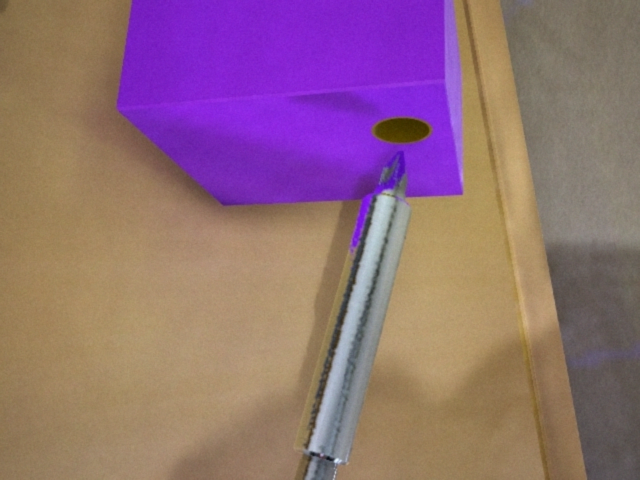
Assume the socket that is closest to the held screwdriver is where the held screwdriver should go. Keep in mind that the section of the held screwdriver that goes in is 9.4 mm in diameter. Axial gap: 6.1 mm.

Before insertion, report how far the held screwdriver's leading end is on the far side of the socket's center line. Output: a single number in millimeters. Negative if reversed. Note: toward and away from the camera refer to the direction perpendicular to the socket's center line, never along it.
-3
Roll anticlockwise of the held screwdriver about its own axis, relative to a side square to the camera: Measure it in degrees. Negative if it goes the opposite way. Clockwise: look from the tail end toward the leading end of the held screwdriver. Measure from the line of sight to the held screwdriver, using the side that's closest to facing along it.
15
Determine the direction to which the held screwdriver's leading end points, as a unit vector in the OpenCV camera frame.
[0.26, -0.91, 0.33]
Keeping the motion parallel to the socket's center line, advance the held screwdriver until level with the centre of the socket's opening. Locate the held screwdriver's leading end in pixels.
[401, 122]
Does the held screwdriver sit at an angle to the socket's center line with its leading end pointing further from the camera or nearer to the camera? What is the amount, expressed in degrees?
further, 4°
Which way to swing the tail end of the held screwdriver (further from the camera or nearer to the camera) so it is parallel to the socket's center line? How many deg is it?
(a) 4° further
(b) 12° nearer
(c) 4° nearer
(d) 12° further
a
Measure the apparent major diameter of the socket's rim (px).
55 px
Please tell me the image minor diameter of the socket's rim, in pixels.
24 px
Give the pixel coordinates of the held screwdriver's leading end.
[401, 151]
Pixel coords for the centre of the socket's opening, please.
[401, 130]
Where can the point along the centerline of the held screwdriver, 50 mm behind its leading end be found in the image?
[333, 412]
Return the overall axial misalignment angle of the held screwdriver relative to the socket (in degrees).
13°
